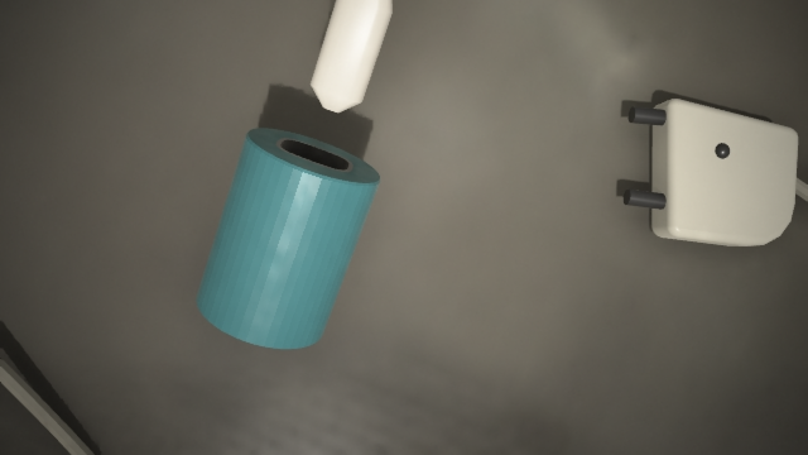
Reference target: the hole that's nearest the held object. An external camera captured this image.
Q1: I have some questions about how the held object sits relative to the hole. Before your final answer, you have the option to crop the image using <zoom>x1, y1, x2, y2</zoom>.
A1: <zoom>180, 0, 450, 270</zoom>
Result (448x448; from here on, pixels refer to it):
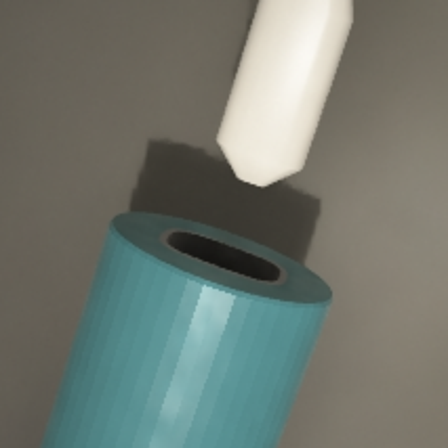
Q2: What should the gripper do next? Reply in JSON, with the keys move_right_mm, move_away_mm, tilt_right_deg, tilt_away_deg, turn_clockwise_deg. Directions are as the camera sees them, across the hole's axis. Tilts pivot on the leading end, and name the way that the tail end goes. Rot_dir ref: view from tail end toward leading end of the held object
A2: {"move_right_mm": -0.1, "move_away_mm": -5.2, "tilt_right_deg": 1, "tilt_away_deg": 3, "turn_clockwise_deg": 0}
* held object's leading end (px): (251, 180)
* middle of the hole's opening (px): (224, 255)
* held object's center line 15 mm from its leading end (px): (286, 72)
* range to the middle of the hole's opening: 15.1 cm
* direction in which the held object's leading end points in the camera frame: [-0.34, 0.88, 0.33]
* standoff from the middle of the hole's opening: 10 mm
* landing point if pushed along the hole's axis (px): (228, 248)
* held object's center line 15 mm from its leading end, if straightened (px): (288, 72)
